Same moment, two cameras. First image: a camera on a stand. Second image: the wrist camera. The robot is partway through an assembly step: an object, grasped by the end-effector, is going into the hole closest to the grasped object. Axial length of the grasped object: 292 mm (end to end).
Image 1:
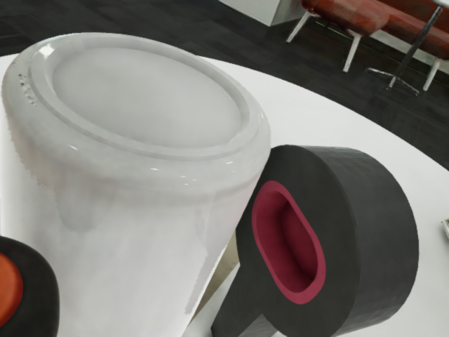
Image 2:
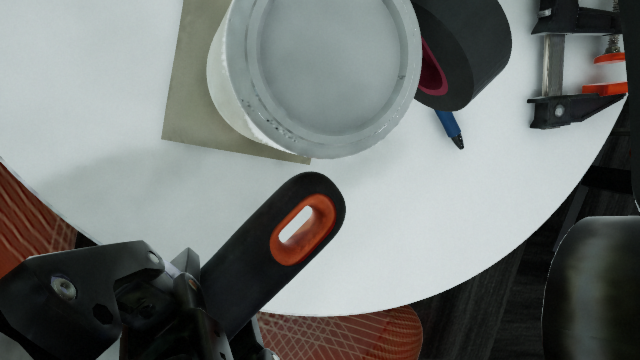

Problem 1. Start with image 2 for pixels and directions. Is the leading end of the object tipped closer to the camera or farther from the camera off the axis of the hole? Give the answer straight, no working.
Farther
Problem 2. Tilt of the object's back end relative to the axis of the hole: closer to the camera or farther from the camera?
Closer
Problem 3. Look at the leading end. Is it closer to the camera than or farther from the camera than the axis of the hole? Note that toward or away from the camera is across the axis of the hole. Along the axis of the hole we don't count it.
Closer
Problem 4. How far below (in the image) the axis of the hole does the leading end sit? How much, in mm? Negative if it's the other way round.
19
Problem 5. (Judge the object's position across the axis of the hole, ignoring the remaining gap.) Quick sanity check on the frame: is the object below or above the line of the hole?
Below
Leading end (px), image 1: x=59, y=309
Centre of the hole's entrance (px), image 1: x=282, y=239
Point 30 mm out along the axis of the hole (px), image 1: x=212, y=247
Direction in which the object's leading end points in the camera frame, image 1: [0.87, 0.06, 0.48]
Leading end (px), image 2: x=334, y=185
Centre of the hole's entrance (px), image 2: x=415, y=60
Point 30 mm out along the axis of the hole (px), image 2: x=376, y=96
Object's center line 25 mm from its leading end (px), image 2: x=298, y=218
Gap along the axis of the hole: 79 mm
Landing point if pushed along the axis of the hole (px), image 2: x=440, y=85
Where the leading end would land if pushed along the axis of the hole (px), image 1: x=314, y=267
